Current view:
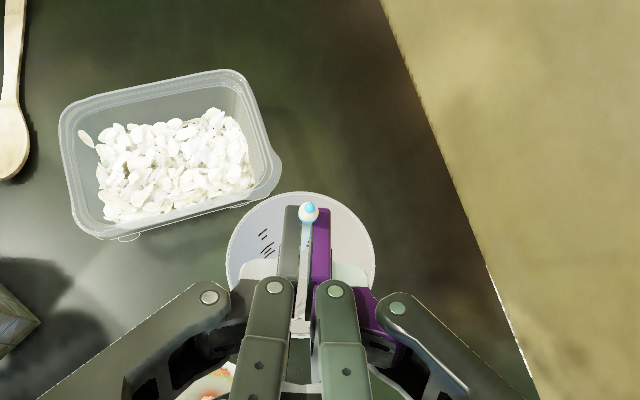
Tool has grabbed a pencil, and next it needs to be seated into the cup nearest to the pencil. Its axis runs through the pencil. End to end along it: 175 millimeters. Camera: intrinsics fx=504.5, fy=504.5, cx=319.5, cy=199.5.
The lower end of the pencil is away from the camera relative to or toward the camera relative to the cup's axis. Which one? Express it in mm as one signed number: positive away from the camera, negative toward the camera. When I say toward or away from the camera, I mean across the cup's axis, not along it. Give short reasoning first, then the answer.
Leading end at (300, 246), cup at (301, 260)
Gap along the axis ≈ 0.6 mm
Pushed straight in, it lands at (300, 246)
Its miss has a component of 14.0 px away from the camera
Scale that way ≈ 1.47 px/mm
Offset = 14.0 / 1.47 = 9.5 mm
So: +9.5

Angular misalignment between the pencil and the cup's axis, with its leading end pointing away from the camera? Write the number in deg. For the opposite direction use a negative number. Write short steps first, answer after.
Leading end at (300, 246)
50 mm back along its center line: (301, 239)
If it were straight, that would be at (303, 222)
The difference has a component of 16.8 px toward the camera
At about 1.68 px/mm, that's 16.8 / 1.68 = 10.0 mm
Its rear end leans asin(10.0 / 50) = 12° that way, so its leading end points away from the camera
So: +12

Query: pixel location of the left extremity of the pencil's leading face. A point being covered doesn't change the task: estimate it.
(295, 245)

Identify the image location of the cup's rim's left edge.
(229, 251)

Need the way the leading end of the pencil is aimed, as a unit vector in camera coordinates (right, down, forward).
[-0.06, 0.16, 0.98]

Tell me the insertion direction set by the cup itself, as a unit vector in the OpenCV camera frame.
[-0.07, 0.36, 0.93]
